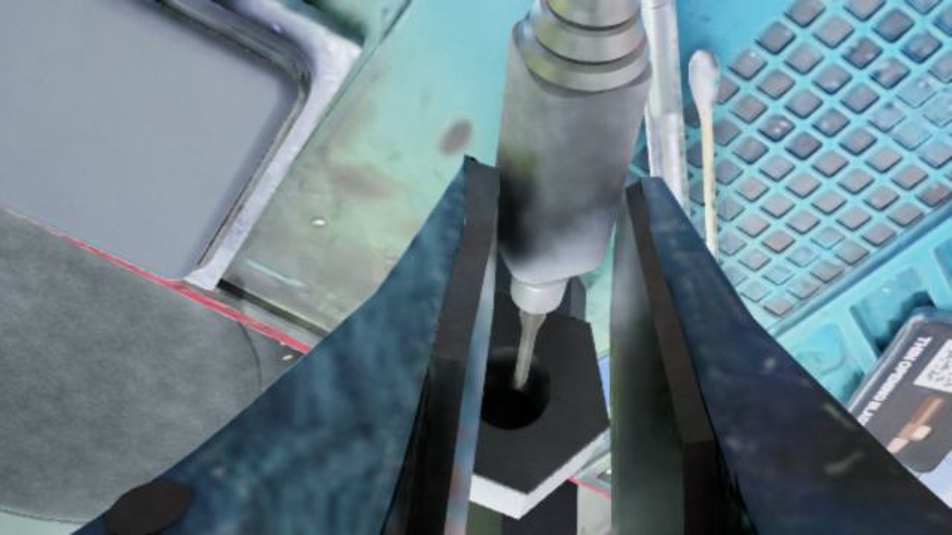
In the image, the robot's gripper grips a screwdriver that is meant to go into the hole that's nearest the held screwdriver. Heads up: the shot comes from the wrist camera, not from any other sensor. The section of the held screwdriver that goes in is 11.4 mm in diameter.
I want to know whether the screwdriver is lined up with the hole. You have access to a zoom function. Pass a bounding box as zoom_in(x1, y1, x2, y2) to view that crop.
zoom_in(390, 180, 700, 490)
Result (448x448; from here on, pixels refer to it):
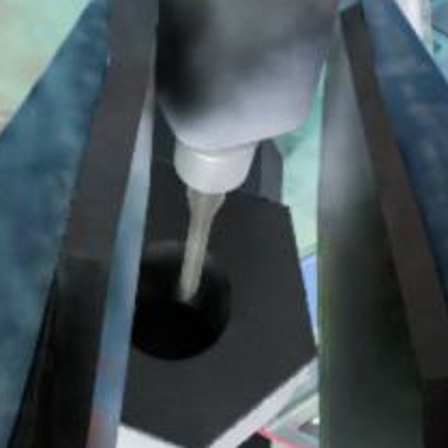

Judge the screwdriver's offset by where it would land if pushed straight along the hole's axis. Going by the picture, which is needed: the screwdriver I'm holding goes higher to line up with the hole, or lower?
higher

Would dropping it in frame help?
No

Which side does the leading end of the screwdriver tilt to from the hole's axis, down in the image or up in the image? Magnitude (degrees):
Down, 19.1 degrees

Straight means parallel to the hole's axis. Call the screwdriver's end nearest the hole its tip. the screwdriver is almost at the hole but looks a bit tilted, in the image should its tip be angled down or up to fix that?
its tip should be angled up.

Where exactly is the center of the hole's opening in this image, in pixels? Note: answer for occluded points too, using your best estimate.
(172,299)

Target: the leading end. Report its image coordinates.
(187,294)

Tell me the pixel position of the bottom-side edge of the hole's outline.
(172,360)

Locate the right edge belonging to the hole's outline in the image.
(232,299)

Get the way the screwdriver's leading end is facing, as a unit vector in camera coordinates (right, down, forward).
[-0.06, 0.60, 0.80]

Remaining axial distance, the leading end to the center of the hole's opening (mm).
Can't tell exactly from nearly end-on: probably 0 to 16 mm. A side view would settle it.

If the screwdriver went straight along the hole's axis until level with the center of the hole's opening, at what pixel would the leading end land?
(185,306)

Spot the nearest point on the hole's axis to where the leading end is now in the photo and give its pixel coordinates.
(173,287)

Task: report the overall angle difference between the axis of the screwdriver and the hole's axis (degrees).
19.6 degrees
